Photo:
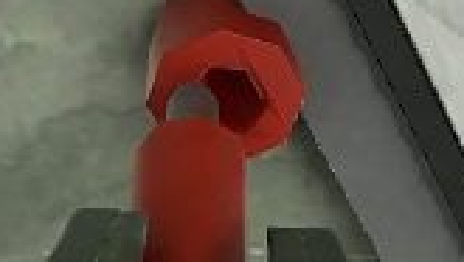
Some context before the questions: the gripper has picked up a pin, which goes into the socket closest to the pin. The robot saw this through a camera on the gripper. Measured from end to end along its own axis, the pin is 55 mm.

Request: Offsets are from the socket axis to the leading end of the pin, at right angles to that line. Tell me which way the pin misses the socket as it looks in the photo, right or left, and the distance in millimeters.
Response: Left, 3.8 millimeters
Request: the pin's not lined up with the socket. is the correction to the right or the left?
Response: to the right
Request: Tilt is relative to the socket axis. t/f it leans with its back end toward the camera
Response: false
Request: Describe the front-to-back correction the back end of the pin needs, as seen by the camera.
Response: Leaning toward the camera
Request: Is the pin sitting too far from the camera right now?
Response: No
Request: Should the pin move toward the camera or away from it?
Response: away
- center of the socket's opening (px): (225, 100)
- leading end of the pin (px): (193, 93)
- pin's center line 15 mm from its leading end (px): (191, 170)
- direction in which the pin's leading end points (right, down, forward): [0.03, -0.67, 0.74]
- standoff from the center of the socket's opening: 1.2 mm
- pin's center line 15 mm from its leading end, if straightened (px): (191, 163)
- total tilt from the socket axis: 4°
